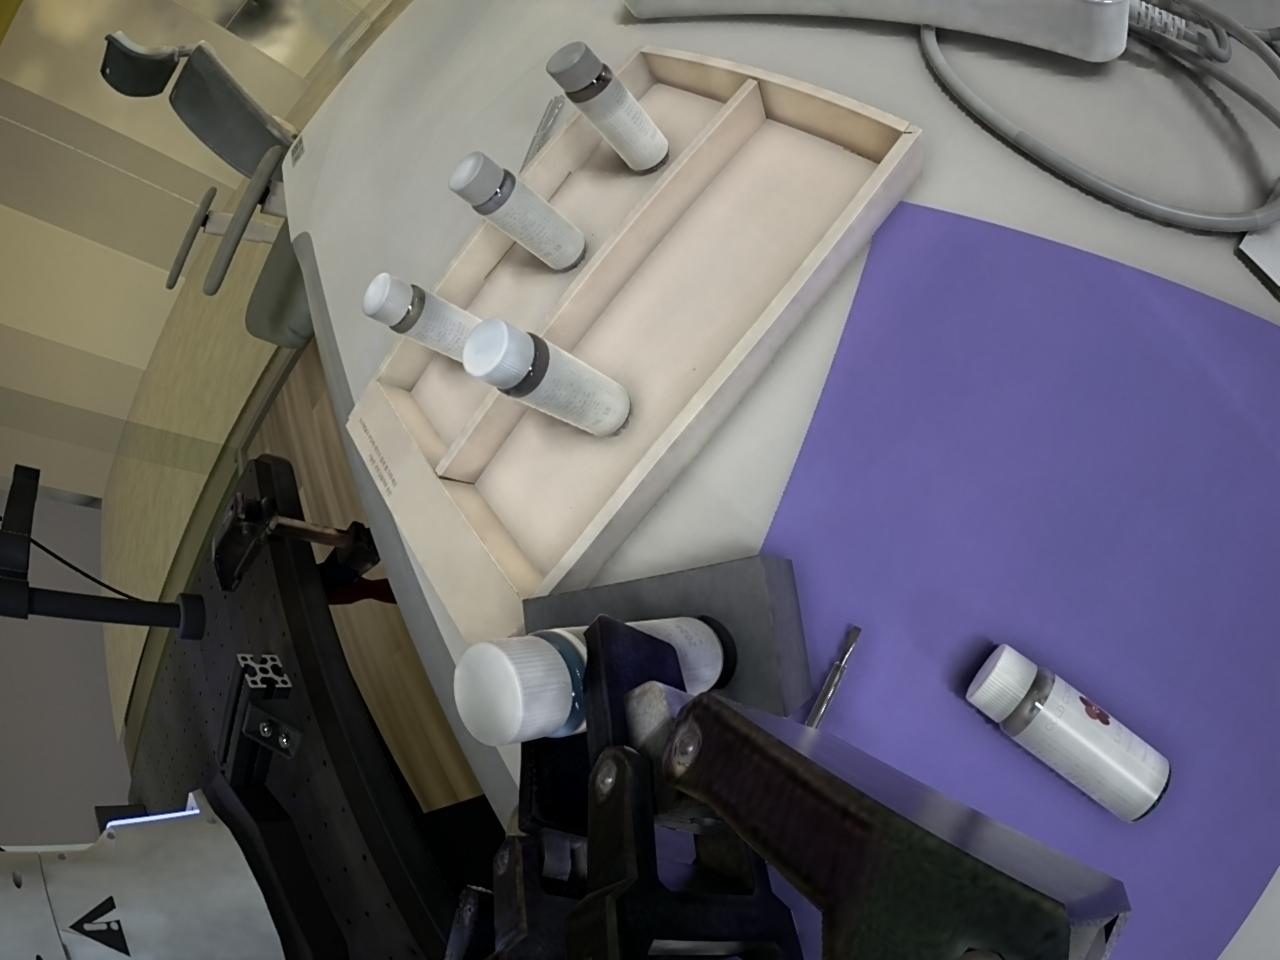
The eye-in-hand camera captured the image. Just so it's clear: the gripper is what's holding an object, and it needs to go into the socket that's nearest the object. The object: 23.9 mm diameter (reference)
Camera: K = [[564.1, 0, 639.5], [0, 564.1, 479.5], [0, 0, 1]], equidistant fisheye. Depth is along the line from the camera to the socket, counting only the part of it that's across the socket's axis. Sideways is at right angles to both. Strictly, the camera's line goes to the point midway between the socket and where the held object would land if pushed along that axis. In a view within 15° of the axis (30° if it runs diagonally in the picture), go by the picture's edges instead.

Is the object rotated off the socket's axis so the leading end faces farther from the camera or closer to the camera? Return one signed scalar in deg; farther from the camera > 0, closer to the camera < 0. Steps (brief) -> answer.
If it were straight, the object would be seen about 25° from end-on
It's seen about 31° from end-on
Its back end leans 31 - 25 = 6° farther from the camera, so its leading end points closer to the camera
So: -6
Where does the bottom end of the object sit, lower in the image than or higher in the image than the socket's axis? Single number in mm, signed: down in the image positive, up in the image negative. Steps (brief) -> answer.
Leading end at (690, 656), socket at (697, 656)
Gap along the axis ≈ 4.9 mm
Pushed straight in, it lands at (696, 654)
Its miss has a component of 1.7 px up in the image
Scale that way ≈ 3.22 px/mm
Offset = 1.7 / 3.22 = 0.5 mm
So: -0.5
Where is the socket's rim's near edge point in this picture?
(735, 645)
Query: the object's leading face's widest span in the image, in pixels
77 px
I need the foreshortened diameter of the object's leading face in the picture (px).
67 px
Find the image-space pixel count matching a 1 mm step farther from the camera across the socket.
3.0
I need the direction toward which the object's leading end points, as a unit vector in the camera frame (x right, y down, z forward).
[0.57, 0.15, 0.80]
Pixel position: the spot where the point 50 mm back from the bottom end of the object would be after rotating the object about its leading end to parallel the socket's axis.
(598, 677)
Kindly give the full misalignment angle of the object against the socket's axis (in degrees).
6°
